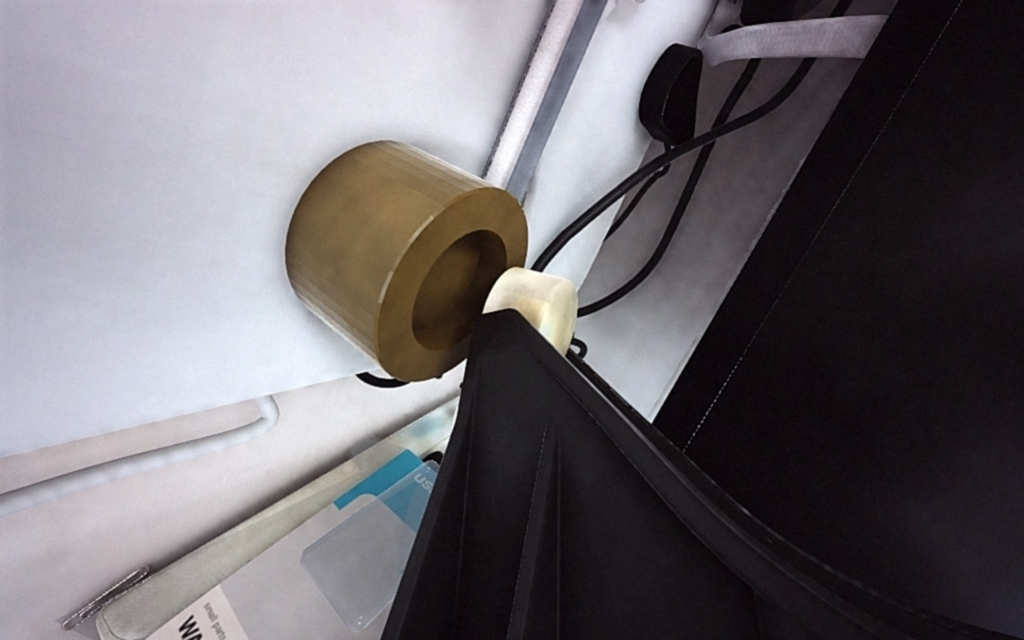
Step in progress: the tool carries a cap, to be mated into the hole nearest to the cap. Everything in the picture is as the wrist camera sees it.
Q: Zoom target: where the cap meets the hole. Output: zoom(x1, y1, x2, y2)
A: zoom(360, 180, 610, 430)
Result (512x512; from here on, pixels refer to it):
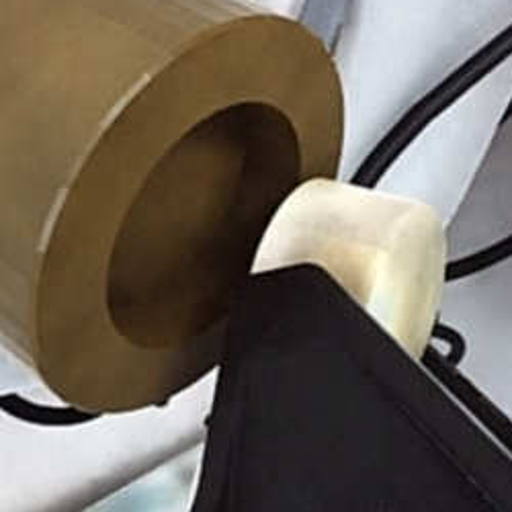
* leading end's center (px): (297, 281)
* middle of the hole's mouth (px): (211, 230)
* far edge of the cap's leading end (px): (333, 304)
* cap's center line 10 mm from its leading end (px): (361, 300)
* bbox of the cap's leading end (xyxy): [240, 178, 345, 383]
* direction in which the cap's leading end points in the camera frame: [-0.88, -0.26, 0.41]
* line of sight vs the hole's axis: 58°
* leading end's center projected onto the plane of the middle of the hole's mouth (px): (269, 263)

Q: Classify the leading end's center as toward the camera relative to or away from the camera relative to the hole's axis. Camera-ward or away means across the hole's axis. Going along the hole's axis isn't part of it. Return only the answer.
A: away

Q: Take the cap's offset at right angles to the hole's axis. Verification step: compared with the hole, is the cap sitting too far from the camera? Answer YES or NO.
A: YES

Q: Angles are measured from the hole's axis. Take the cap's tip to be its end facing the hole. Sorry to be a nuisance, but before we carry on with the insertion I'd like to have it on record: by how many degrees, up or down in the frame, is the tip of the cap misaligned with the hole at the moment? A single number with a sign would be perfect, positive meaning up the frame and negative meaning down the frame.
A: -14°

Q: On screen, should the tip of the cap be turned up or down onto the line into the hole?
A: up
